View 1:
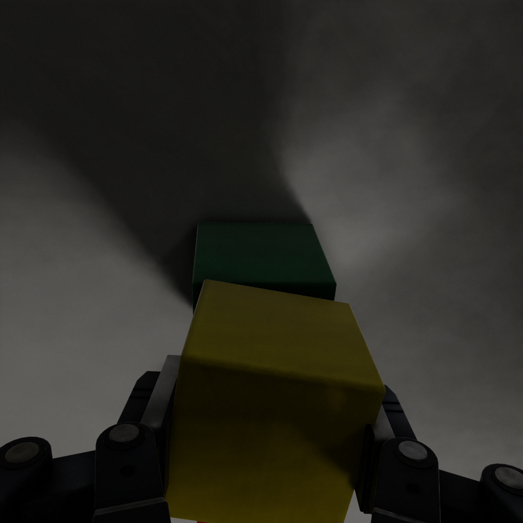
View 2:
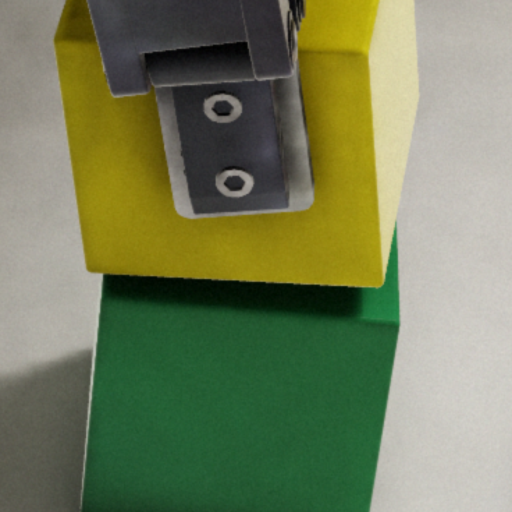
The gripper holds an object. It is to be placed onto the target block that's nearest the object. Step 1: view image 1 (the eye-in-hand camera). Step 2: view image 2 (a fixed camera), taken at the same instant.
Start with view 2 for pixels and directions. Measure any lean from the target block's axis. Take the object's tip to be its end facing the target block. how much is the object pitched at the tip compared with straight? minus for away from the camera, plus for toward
-5.4°

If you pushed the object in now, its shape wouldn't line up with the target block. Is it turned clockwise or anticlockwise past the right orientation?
It's turned clockwise past it.

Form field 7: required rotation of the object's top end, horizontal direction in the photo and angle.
Right, 9.7°
